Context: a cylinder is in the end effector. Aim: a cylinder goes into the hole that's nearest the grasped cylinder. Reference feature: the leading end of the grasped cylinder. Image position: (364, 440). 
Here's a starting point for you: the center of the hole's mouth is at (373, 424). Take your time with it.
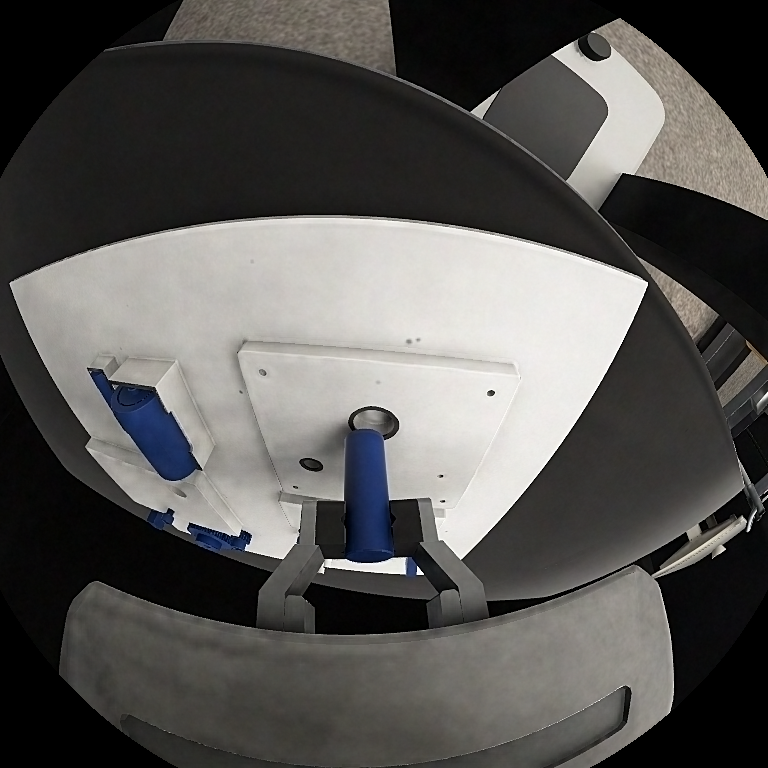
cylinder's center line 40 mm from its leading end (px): (367, 530)
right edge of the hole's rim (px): (394, 427)
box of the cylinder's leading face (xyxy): [344, 427, 383, 451]
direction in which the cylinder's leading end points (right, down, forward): [-0.07, -0.66, 0.75]
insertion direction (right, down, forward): [0.06, -0.65, 0.76]
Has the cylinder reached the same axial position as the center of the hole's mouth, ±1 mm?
no
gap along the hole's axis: 7 mm
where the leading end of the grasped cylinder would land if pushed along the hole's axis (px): (366, 426)
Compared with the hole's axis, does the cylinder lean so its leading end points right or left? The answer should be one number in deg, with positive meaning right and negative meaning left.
-7
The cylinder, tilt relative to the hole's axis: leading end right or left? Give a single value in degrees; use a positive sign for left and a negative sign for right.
+7
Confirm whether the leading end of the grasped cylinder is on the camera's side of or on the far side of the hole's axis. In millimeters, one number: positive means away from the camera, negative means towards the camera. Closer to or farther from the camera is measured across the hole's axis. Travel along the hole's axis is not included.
+2
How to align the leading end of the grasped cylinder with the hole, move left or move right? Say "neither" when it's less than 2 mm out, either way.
right
